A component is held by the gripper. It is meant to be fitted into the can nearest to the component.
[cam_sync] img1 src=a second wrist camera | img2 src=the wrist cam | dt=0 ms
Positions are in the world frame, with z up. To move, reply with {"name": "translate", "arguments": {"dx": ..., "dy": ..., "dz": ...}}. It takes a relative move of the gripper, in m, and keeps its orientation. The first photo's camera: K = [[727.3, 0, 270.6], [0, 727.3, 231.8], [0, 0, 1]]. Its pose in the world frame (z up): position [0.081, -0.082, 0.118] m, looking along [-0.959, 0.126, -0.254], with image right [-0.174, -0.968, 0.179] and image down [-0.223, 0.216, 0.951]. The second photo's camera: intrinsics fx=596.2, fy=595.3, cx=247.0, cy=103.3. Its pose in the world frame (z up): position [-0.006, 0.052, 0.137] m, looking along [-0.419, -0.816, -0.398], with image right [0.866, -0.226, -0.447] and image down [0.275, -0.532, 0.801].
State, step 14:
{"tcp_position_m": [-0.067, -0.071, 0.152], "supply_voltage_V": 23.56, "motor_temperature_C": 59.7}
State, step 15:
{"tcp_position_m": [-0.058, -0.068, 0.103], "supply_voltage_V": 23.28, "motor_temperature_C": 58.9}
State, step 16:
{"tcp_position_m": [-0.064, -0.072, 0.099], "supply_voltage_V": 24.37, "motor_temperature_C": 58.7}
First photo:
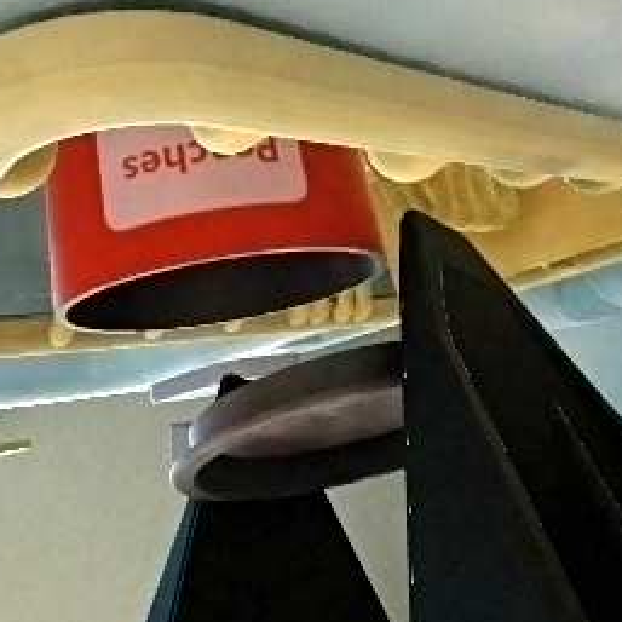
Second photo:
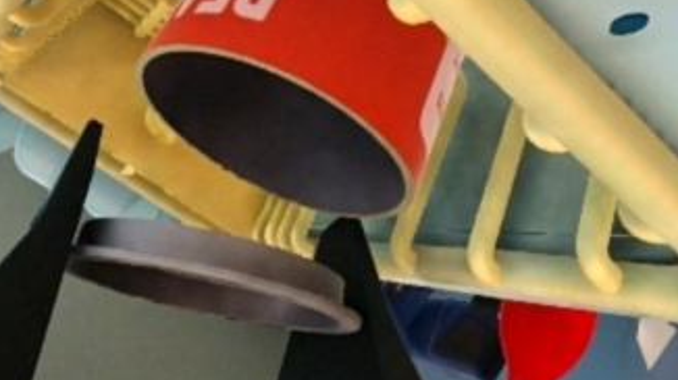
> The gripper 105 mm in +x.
{"name": "translate", "arguments": {"dx": 0.105, "dy": 0.000, "dz": 0.000}}
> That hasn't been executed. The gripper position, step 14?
[-0.067, -0.071, 0.152]
